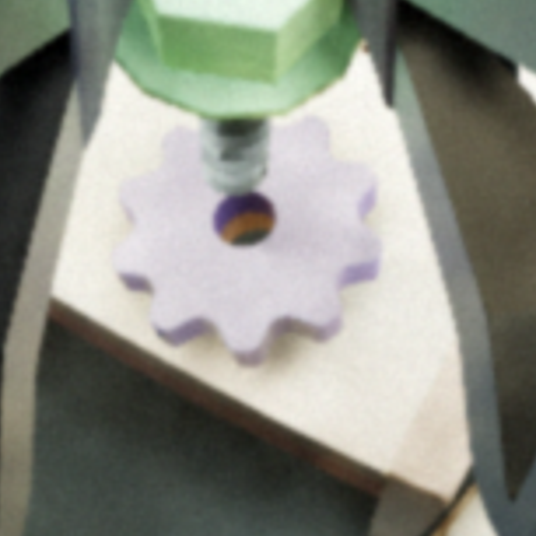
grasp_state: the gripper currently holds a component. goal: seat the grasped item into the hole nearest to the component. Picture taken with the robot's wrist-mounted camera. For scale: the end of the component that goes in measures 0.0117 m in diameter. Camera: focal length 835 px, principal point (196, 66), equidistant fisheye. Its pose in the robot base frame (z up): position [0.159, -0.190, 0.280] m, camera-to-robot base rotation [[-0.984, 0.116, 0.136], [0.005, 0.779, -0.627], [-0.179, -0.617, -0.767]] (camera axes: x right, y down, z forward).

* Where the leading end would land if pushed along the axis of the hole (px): (241, 203)
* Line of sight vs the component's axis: 28°
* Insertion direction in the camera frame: [0.18, 0.62, 0.77]
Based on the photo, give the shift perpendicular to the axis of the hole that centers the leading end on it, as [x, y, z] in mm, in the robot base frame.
[-0.5, 3.3, 0.0]
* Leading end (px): (232, 171)
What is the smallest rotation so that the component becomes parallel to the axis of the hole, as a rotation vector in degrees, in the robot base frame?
[4, 8, 0]
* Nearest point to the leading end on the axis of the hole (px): (235, 186)
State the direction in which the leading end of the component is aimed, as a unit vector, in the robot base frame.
[0.14, -0.06, -0.99]
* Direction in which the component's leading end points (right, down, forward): [0.04, 0.58, 0.82]
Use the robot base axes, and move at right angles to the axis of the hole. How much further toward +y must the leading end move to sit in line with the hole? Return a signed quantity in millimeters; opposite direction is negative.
+3.3
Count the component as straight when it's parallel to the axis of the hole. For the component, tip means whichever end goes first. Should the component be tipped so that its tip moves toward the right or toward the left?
Its tip should move toward the right.
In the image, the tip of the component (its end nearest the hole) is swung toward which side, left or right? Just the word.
left
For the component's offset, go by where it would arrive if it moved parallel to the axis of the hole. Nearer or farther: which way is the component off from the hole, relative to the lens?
Farther
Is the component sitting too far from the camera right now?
Yes
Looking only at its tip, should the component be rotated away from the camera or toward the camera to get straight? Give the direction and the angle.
Toward the camera, 5°
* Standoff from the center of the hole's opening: 12.0 mm
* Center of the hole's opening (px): (244, 218)
